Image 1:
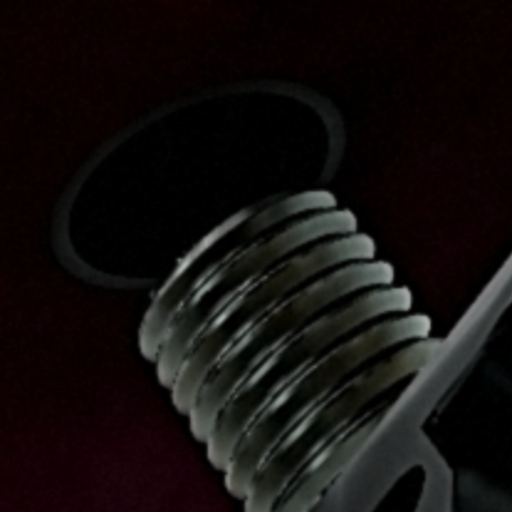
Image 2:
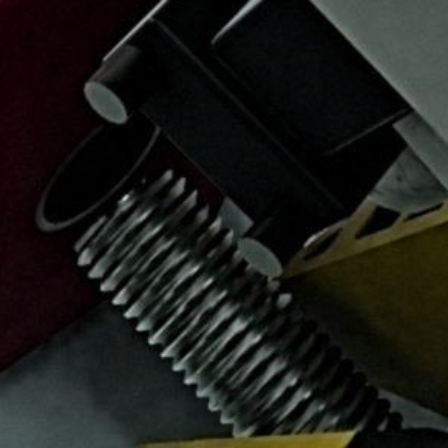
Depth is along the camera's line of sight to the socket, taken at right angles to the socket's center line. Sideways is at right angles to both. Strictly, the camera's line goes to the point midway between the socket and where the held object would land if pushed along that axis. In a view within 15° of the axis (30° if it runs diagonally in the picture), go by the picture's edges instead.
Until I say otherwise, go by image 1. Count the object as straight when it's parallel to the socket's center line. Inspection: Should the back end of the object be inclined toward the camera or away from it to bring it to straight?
The back end should be inclined 11° toward the camera.
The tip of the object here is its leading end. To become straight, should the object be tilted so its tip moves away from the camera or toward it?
It should be tilted so its tip moves away from the camera.
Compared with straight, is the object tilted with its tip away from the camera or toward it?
It's tilted with its tip toward the camera.
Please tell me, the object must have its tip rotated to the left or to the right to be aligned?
To the right.
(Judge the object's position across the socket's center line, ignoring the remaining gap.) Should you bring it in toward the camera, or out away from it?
In toward the camera
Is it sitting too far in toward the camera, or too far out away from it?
Too far out away from it
